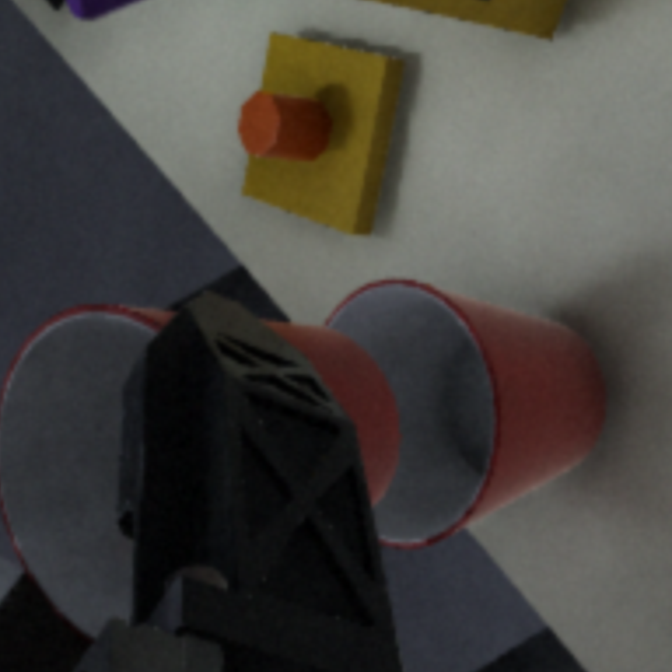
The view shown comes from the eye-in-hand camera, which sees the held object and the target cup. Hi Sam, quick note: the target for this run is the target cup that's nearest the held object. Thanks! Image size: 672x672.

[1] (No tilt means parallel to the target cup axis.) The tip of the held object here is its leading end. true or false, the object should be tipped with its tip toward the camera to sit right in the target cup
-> true

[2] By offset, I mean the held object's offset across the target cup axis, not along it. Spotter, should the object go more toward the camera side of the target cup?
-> No

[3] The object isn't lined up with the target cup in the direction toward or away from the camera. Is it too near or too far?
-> Too near

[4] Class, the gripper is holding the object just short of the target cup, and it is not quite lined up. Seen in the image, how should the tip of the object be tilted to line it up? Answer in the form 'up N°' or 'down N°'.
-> down 7°

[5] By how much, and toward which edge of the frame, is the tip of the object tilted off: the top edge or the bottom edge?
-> 7° toward the top edge

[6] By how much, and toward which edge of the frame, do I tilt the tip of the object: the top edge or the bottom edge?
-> 7° toward the bottom edge
